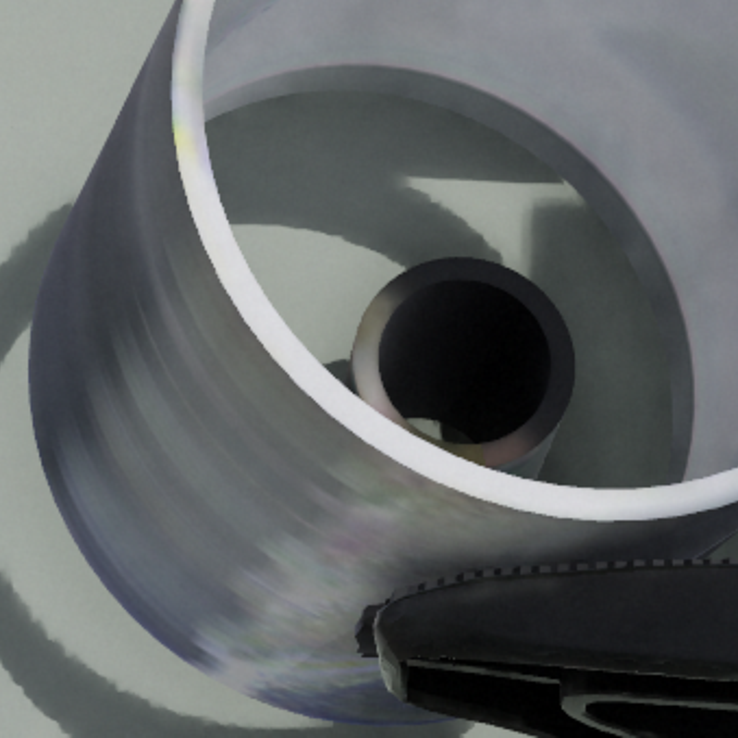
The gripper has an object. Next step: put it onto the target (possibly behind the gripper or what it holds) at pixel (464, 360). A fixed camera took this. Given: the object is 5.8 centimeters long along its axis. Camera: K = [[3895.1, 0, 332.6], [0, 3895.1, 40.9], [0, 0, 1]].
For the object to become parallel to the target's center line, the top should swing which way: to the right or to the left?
left
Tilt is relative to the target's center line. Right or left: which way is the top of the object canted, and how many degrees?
Right, 8.1 degrees
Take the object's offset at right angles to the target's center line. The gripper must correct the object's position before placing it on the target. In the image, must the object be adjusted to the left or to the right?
To the right
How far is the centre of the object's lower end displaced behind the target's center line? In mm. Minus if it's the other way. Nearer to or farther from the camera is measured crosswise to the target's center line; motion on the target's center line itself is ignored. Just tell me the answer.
-7
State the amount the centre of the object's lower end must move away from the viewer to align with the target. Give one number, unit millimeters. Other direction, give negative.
+7
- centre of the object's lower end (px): (367,386)
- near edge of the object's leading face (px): (264,704)
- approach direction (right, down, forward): [-0.09, 0.41, 0.91]
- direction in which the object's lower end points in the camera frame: [-0.23, 0.38, 0.90]
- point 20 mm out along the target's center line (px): (495,272)
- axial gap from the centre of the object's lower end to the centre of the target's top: 6 mm
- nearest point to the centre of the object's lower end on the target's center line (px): (472,337)
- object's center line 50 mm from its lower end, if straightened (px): (439,142)
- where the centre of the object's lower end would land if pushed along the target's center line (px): (361,409)
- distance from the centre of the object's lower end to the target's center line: 9 mm
